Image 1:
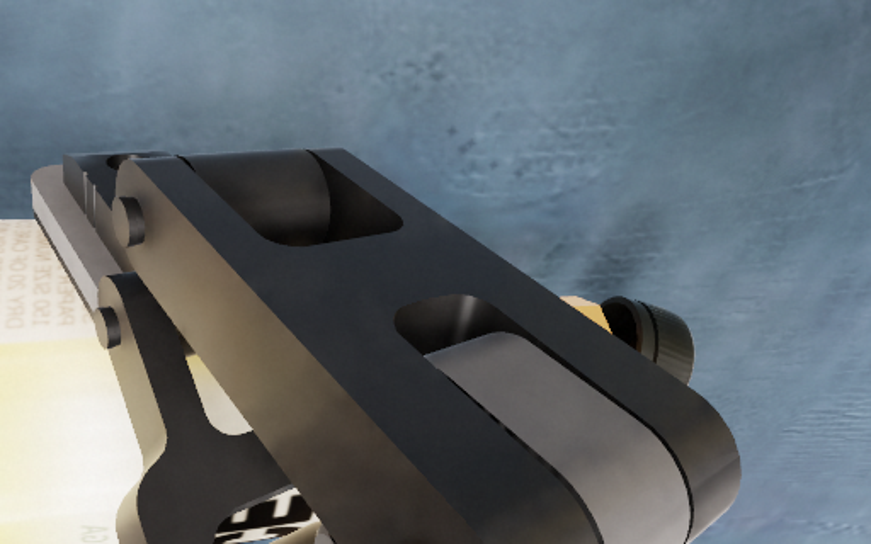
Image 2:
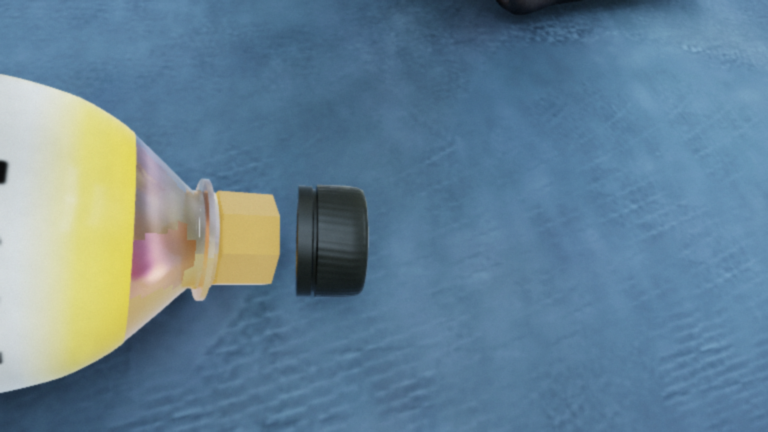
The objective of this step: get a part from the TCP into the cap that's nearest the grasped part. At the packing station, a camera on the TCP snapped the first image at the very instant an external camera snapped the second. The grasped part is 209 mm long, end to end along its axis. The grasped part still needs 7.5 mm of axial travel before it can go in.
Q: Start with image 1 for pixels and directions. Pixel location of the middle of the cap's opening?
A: [606, 349]

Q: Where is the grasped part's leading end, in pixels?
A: [582, 342]

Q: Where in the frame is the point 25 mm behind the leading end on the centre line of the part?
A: [500, 349]

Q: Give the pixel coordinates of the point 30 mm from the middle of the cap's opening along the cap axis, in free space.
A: [504, 323]

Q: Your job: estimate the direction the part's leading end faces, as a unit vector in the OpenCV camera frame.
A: [0.89, -0.02, 0.46]

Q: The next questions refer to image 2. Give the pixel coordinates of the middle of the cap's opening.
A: [296, 240]

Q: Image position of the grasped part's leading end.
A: [267, 240]

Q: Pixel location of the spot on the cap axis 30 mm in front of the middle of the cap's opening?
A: [175, 239]

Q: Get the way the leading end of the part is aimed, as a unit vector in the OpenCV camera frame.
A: [0.89, 0.05, 0.46]

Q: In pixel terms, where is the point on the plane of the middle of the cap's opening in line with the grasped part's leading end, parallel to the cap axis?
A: [296, 240]

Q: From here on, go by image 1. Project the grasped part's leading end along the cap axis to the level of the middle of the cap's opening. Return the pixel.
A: [606, 348]

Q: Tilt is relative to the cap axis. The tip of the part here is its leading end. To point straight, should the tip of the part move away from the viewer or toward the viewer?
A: toward

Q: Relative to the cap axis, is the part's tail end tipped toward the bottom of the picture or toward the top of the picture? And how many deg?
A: 15 degrees down
